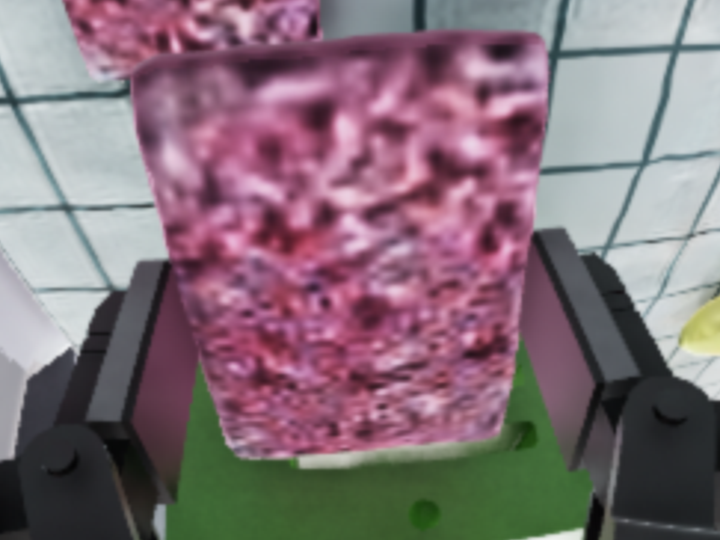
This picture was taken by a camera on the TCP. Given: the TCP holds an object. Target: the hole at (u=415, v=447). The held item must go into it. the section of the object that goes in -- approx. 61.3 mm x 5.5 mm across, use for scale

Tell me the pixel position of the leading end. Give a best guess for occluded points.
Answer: (367,446)

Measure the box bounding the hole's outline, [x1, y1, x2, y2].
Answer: [289, 422, 536, 468]

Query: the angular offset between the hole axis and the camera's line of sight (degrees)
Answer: 19°

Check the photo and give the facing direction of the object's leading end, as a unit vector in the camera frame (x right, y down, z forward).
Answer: [0.03, 0.89, 0.46]

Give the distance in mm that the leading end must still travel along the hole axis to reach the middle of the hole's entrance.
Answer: 17 mm

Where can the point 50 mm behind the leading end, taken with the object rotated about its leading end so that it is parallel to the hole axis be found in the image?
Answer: (377,346)

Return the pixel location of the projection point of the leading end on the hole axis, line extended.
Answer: (422,425)

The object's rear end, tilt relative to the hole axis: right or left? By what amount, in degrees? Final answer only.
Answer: left, 7°

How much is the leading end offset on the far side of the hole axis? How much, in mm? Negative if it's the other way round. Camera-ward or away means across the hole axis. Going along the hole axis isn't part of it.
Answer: -8

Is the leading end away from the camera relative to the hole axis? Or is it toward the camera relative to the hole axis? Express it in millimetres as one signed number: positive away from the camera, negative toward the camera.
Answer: -8

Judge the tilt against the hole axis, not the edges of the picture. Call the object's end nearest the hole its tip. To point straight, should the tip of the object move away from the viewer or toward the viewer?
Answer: away

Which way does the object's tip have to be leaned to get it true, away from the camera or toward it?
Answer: Away

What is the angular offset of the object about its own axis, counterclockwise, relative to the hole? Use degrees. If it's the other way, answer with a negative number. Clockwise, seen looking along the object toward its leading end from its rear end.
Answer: -1

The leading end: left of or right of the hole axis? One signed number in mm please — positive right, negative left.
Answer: -11

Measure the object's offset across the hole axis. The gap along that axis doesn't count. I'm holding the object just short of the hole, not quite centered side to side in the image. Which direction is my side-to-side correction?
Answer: Rightward.
